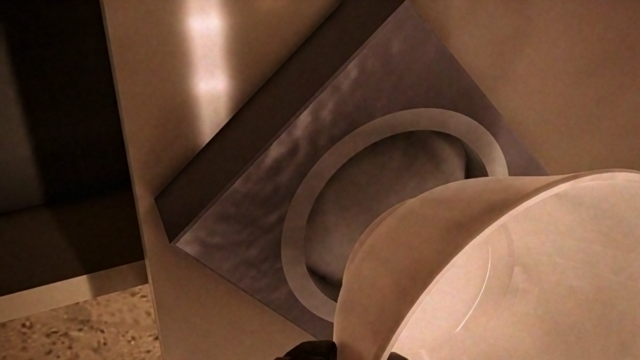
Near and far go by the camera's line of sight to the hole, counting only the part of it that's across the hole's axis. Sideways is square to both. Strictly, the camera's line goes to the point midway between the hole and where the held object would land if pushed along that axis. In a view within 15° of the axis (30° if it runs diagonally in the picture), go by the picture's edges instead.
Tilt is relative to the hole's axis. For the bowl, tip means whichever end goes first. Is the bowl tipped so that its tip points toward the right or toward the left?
Its tip points toward the left.

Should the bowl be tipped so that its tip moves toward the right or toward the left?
Its tip should move toward the right.

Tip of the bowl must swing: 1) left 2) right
2

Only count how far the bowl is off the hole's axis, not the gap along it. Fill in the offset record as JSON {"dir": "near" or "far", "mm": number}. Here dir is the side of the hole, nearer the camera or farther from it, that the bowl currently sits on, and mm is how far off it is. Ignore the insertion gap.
{"dir": "near", "mm": 11.6}

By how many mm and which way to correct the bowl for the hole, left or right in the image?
7.5 mm right

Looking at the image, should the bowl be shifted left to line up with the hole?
No

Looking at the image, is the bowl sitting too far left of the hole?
Yes
